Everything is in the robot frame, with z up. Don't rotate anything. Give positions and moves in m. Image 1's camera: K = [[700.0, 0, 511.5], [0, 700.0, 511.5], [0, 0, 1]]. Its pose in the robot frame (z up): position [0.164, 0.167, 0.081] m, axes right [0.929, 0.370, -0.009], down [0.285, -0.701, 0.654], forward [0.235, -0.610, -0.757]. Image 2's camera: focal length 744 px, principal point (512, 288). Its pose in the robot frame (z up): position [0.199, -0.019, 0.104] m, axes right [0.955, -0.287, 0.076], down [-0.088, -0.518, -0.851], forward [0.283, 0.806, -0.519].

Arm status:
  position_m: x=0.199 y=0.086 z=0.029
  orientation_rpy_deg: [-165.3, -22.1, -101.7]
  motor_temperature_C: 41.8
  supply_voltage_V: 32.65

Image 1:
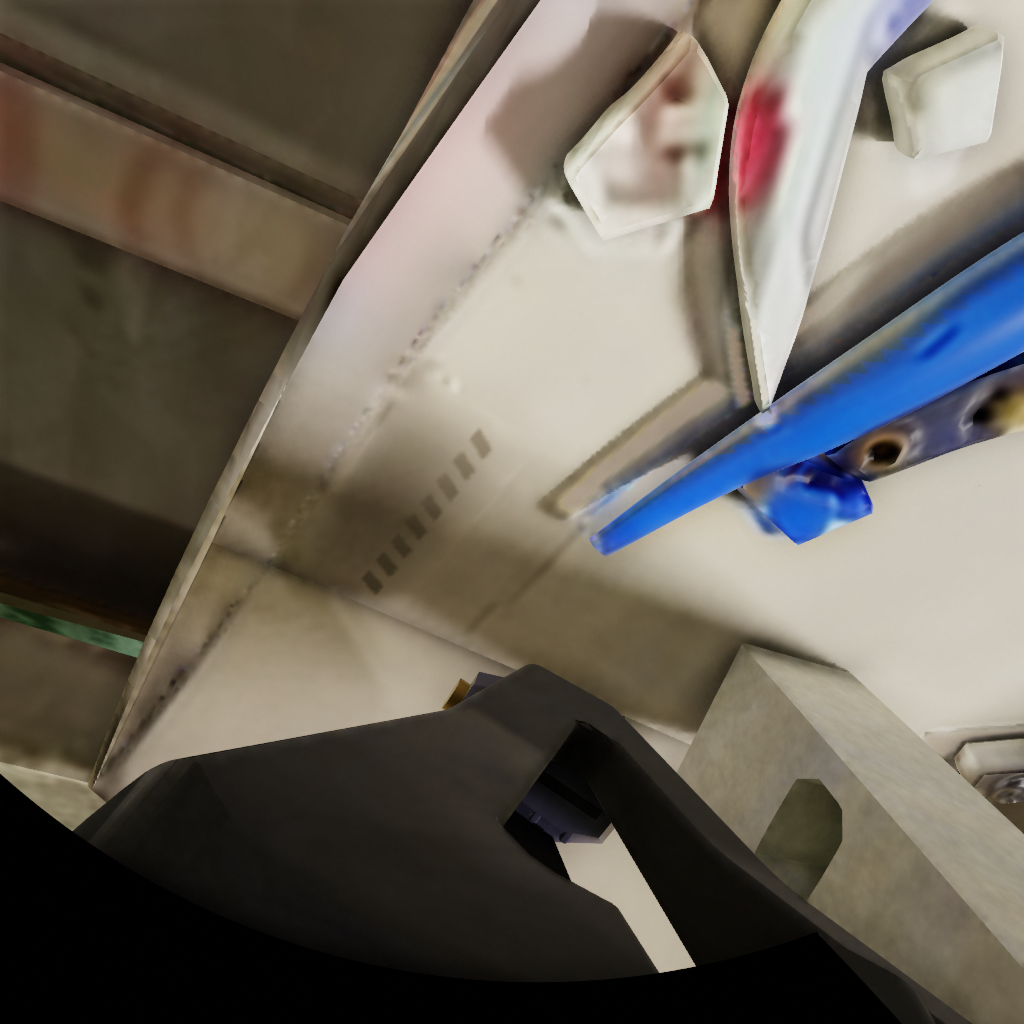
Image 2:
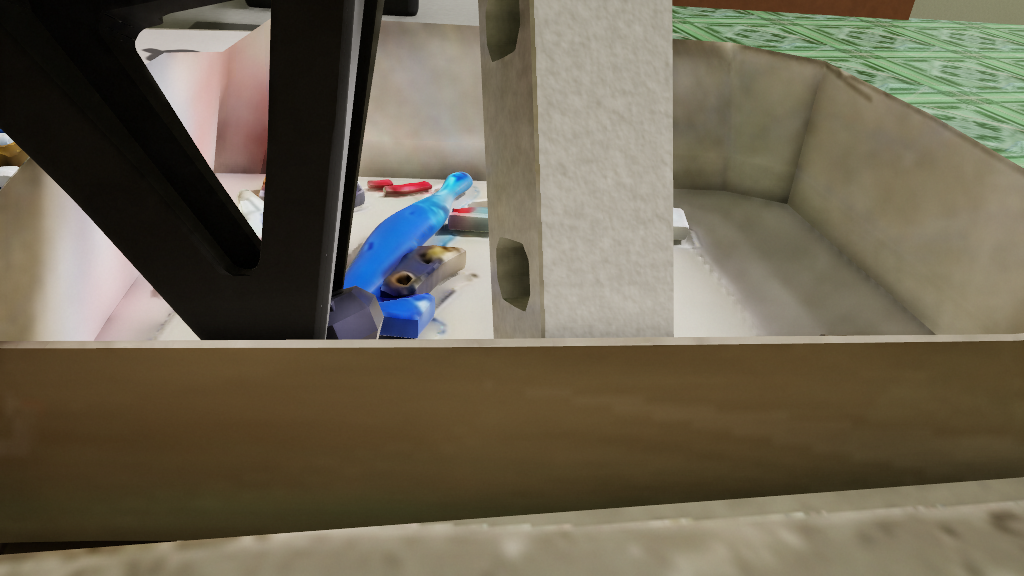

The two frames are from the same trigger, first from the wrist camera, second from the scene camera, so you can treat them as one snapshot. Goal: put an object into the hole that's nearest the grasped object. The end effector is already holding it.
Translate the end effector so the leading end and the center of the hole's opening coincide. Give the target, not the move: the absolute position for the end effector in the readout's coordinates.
x=0.224 y=0.090 z=0.032
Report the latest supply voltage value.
32.65 V
